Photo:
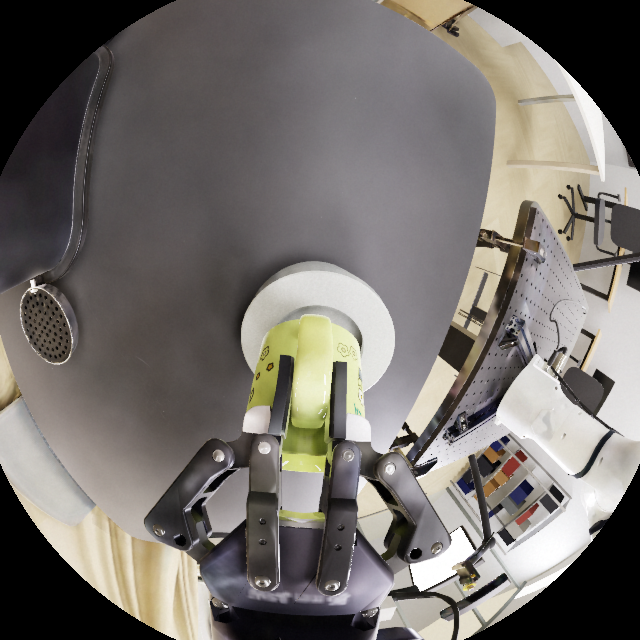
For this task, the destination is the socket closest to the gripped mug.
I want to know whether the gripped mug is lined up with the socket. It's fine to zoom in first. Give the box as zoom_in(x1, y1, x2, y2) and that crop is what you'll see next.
zoom_in(140, 240, 460, 560)
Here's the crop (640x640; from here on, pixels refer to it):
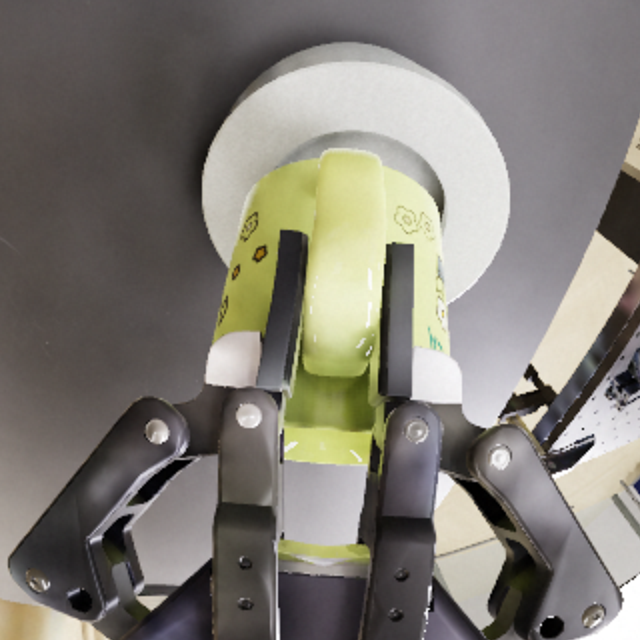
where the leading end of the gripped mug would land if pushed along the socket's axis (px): [343, 201]
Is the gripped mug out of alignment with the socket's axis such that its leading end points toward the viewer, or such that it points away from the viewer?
toward
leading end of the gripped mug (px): [341, 222]
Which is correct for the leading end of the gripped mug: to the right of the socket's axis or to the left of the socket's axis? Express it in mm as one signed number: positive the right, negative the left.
-5.6
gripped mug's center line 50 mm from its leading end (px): [332, 330]
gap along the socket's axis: 17.8 mm
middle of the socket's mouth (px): [354, 217]
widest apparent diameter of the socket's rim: 185 px
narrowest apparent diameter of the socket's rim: 157 px
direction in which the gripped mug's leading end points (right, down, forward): [0.04, -0.74, 0.68]
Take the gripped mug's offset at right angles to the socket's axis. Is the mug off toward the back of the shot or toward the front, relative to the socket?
Toward the front
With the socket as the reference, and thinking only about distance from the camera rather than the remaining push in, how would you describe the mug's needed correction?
Further from the camera
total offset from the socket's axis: 10.0 mm
